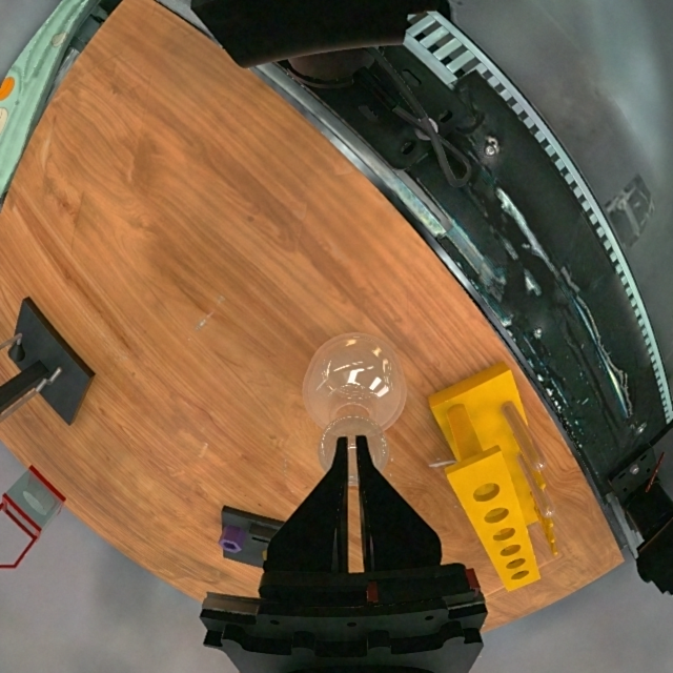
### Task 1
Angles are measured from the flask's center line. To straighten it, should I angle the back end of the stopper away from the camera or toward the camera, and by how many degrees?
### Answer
Away from the camera, 24 degrees
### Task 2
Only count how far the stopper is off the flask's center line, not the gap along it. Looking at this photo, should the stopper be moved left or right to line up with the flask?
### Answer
It should be moved left.
